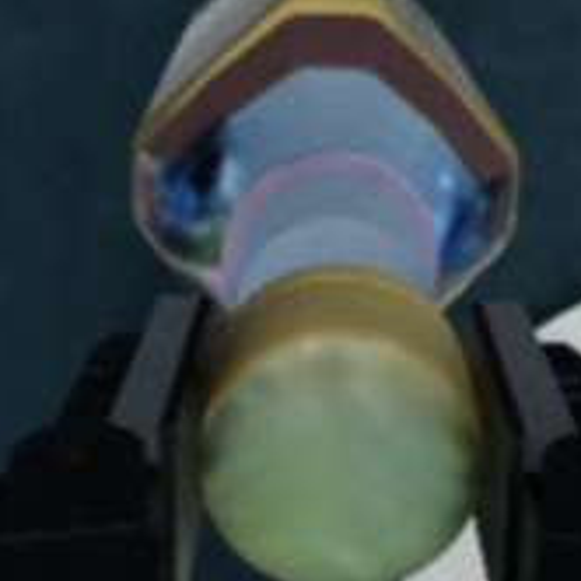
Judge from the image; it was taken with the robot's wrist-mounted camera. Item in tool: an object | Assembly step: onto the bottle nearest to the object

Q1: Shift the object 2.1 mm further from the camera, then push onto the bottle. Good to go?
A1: No. That move goes the wrong way. Shift the object 2.1 mm nearer to the camera. Then slide it straight on.
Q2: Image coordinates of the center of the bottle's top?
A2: (333, 308)
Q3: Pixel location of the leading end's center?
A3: (337, 384)
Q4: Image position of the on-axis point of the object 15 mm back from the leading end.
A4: (339, 441)
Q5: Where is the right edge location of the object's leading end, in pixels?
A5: (465, 378)
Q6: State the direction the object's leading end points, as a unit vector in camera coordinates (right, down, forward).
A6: [0.00, -0.19, 0.98]
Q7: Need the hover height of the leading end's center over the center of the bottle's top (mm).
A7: 19.2
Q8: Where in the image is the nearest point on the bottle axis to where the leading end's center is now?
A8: (336, 368)
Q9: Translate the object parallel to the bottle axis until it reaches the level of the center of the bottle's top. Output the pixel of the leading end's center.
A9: (334, 322)
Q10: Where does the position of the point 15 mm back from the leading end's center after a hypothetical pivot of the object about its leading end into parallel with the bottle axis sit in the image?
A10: (340, 443)
